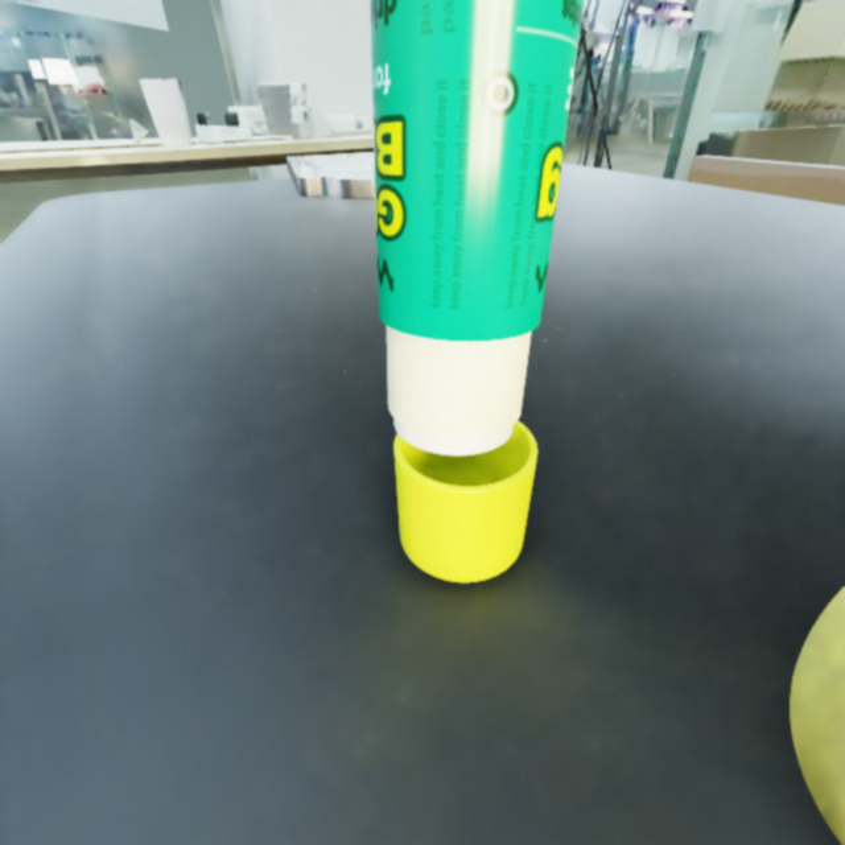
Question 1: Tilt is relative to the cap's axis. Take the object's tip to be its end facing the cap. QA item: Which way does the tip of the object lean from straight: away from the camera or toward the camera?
The tip leans 6° toward the camera.
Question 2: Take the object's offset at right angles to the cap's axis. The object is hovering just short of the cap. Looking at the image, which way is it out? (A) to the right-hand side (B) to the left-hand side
B
